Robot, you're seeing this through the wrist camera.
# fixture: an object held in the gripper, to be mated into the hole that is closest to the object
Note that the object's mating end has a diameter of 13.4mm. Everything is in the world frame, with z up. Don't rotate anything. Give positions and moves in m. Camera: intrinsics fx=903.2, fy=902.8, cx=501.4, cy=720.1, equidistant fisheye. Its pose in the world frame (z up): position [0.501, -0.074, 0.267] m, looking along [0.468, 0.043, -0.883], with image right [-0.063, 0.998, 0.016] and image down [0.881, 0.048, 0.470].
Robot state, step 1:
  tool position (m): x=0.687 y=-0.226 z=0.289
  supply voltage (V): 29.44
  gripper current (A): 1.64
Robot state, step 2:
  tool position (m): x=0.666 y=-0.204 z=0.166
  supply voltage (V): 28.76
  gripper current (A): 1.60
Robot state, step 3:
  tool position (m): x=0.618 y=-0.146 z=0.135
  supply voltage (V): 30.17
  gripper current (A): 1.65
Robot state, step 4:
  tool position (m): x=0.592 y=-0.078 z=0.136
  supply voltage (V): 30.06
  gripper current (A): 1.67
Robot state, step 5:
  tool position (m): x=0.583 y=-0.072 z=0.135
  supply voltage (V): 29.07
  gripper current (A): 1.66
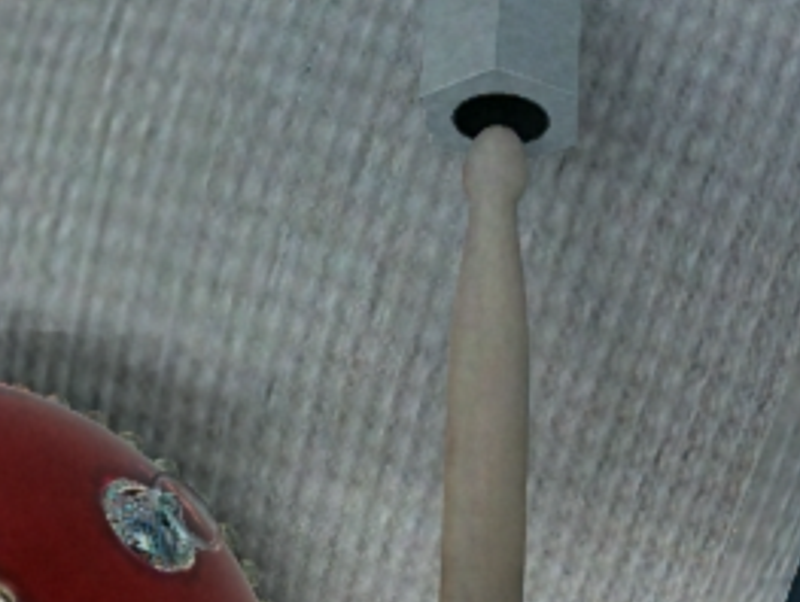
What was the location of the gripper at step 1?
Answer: x=0.687 y=-0.226 z=0.289
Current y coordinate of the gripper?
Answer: -0.072 m
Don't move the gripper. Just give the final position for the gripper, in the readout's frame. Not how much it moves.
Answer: x=0.583 y=-0.072 z=0.135
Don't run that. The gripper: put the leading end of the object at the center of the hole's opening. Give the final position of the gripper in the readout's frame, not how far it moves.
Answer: x=0.580 y=-0.072 z=0.130
